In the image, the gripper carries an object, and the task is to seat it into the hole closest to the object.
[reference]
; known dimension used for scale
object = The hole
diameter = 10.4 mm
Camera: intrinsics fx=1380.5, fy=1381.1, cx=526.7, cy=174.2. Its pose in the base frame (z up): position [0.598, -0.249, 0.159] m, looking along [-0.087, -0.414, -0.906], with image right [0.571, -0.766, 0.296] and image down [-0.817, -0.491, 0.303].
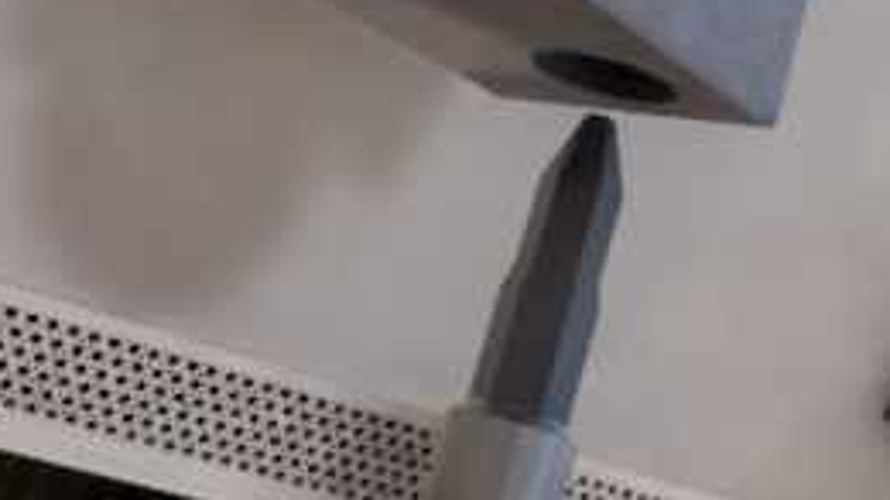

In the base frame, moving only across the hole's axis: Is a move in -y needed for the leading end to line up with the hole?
no
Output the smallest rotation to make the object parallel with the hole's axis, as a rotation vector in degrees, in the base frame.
[2, -4, 3]
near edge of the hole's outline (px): [608, 59]
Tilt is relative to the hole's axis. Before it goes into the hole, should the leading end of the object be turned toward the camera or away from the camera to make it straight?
toward
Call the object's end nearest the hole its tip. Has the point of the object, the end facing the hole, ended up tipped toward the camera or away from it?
Away from it
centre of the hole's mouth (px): [603, 77]
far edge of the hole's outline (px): [599, 93]
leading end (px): [601, 118]
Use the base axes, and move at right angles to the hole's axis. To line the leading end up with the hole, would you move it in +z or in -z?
+z
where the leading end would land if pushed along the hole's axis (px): [610, 85]
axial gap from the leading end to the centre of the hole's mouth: 2.4 mm
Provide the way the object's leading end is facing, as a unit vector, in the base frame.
[0.90, 0.15, -0.41]
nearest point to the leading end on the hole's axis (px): [594, 110]
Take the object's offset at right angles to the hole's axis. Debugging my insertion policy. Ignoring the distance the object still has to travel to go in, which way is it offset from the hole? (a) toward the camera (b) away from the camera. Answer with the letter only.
b
